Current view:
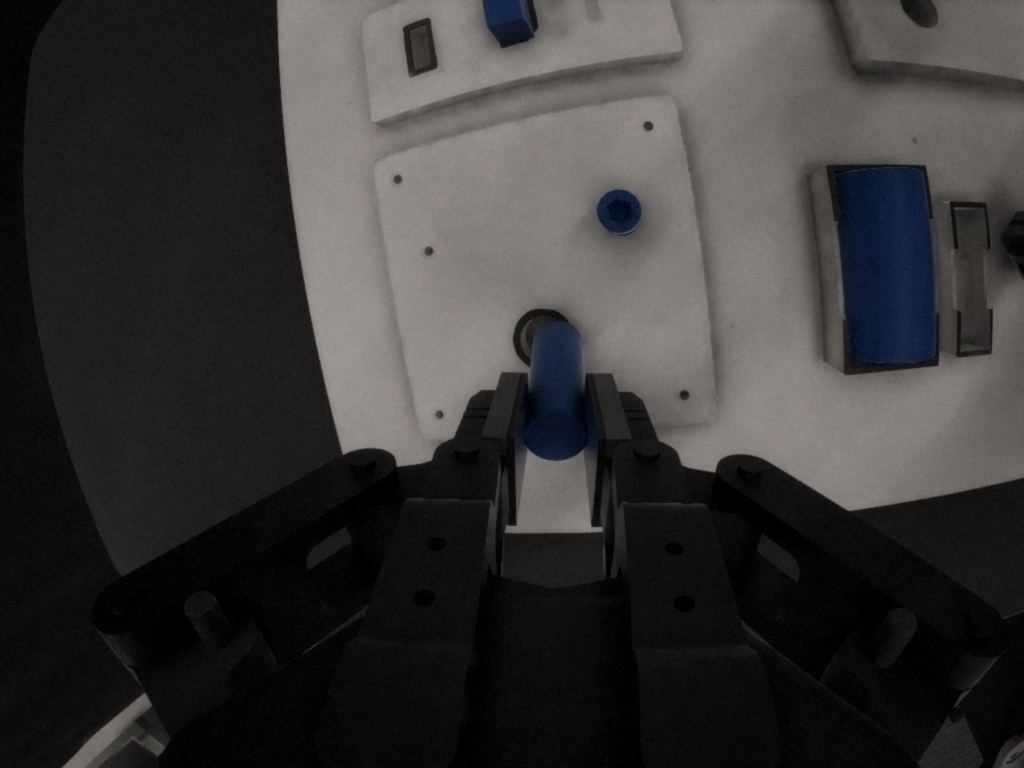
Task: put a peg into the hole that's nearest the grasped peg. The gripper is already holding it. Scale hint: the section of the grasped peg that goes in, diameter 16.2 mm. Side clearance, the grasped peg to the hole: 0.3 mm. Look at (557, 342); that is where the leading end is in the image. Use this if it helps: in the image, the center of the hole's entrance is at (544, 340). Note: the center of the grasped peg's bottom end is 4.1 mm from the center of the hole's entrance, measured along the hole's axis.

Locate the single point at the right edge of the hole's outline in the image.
(569, 342)
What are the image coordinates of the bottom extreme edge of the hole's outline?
(543, 365)
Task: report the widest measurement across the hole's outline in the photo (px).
50 px
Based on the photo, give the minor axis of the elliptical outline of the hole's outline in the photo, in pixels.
48 px
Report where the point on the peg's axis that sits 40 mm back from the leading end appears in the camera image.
(556, 413)
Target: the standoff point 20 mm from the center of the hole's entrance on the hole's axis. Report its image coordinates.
(530, 351)
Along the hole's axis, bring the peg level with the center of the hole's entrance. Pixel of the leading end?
(559, 340)
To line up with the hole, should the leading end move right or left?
left
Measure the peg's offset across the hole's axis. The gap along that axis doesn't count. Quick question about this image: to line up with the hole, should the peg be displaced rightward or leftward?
It should be displaced leftward.
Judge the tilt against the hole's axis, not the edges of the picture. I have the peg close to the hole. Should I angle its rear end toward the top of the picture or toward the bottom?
Top
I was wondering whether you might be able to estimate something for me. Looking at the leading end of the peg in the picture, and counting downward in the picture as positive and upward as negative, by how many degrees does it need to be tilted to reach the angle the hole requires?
+17.2°
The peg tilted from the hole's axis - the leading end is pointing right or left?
left
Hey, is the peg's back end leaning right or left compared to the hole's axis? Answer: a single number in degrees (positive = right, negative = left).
9.8
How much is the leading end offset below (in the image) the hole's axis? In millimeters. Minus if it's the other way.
-0.5
